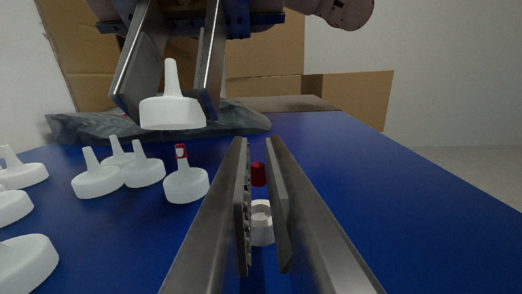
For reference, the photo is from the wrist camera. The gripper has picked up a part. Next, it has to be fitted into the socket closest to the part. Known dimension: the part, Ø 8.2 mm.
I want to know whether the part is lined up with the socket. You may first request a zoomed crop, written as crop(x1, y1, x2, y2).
crop(200, 120, 320, 240)
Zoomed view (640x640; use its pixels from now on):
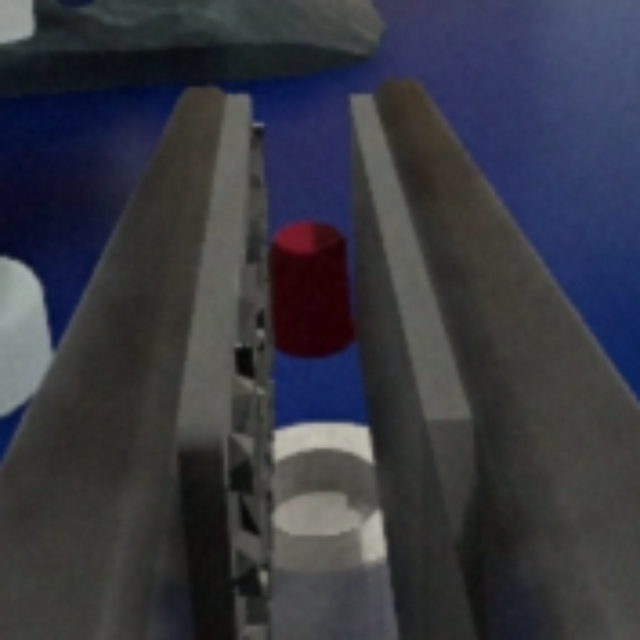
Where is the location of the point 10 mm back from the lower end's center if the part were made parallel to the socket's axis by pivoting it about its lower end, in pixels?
(305, 235)
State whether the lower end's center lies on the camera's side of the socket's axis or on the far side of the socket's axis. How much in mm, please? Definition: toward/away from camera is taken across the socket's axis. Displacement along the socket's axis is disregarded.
camera's side, 6.4 mm
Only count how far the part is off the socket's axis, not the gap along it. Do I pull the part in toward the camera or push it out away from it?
Push it out away from the camera, 6.4 mm.
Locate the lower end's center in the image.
(312, 333)
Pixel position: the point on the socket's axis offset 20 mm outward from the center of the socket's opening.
(309, 324)
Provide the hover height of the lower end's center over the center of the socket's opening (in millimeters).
22.8 mm
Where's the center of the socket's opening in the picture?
(319, 489)
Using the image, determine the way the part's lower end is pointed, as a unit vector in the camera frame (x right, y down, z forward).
[0.03, 0.93, 0.37]
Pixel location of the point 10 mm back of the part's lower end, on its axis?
(308, 236)
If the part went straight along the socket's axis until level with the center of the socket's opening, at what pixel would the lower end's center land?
(324, 532)
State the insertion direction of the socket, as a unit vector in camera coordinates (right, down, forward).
[0.05, 0.94, 0.35]
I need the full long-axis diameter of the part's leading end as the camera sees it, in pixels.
89 px
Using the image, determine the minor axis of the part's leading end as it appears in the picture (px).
49 px
